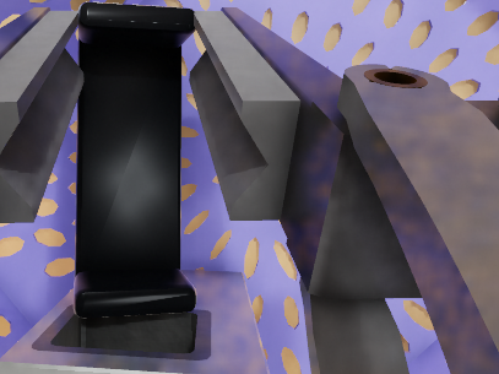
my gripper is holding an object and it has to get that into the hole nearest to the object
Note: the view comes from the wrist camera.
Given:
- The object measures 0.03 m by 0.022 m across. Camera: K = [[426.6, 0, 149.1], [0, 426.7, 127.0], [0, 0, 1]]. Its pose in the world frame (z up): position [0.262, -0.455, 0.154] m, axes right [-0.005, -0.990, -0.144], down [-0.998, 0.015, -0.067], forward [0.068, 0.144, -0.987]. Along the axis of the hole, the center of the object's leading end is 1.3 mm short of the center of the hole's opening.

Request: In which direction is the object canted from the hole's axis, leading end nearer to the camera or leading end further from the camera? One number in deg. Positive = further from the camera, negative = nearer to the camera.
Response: 1
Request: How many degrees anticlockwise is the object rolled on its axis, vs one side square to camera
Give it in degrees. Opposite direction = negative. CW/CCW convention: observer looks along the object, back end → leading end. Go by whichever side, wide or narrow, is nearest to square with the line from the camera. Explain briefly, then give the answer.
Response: Across its leading end, its midline runs from (74, 304) to (187, 299)
Square to the camera, that would run from (74, 302) to (188, 301)
So it's rolled about 7° anticlockwise
Final answer: 7
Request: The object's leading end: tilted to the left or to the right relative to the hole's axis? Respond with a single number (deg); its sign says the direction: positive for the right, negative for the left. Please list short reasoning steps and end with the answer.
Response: Leading end at (131, 302)
50 mm back along its center line: (133, 111)
If it were straight, that would be at (131, 111)
The difference has a component of 2.1 px to the right
At about 3.72 px/mm, that's 2.1 / 3.72 = 0.6 mm
Its back end leans asin(0.6 / 50) = 1° that way, so its leading end points to the left
Final answer: -1
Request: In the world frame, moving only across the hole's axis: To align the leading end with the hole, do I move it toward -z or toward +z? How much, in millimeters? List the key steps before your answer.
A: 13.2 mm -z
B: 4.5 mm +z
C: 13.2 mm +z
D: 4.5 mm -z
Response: Move to the right ≈ -0.6 mm, along [0.00, -0.98, -0.19]
Move further from the camera ≈ -13.4 mm, along [0.00, 0.19, -0.98]
z: -0.6 × -0.19 + -13.4 × -0.98 = 13.2 mm
Final answer: C
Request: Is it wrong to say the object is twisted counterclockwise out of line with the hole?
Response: No
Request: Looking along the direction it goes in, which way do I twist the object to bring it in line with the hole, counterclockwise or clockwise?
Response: Twist it 17° clockwise.
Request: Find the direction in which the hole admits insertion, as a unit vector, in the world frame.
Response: [-1.00, 0.00, 0.00]
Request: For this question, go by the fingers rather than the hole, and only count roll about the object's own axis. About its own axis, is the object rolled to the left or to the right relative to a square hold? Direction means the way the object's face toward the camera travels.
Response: right
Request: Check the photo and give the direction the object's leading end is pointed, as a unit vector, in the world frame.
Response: [-1.00, 0.01, -0.01]
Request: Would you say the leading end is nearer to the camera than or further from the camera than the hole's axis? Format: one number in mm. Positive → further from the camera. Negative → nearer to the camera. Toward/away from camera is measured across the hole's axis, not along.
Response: 13.4
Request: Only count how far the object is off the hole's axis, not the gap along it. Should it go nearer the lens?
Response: Yes
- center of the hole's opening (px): (129, 327)
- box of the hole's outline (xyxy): [47, 307, 197, 354]
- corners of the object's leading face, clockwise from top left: (74, 291), (177, 286), (198, 314), (73, 321)
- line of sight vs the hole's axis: 69 degrees
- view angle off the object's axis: 71 degrees
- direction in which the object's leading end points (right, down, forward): [-0.01, 1.00, -0.05]
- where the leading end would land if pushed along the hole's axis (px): (131, 307)
